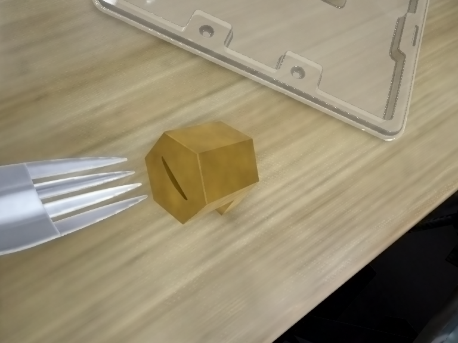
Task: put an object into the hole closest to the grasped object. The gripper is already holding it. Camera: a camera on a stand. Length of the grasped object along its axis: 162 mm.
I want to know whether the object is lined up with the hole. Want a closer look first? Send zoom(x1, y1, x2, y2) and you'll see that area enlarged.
zoom(0, 0, 250, 250)
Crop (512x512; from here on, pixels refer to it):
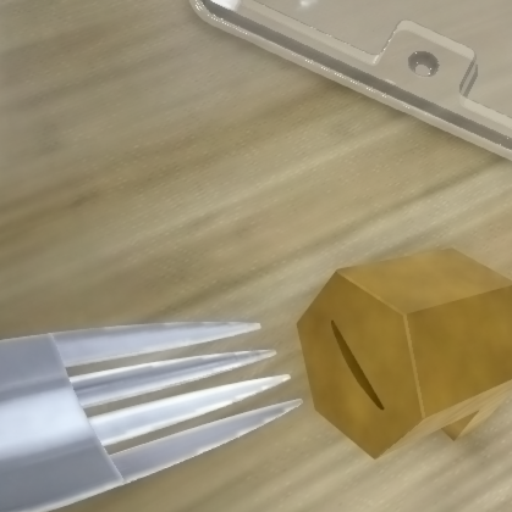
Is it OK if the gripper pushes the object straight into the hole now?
No. Tilt the object's rear end 3° farther from the camera, pivoting on its leading end. Move the object 5.1 mm down in the image and 6.1 mm farther from the camera. Then slide it straight in.
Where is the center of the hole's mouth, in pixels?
(354, 367)
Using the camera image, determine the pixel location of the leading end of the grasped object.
(283, 363)
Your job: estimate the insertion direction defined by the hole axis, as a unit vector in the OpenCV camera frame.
[0.64, -0.24, 0.73]
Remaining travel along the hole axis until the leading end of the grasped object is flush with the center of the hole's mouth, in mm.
20.3 mm
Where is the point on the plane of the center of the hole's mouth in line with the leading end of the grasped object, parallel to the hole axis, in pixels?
(364, 339)
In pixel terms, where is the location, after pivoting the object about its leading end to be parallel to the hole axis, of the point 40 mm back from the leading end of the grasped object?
(50, 431)
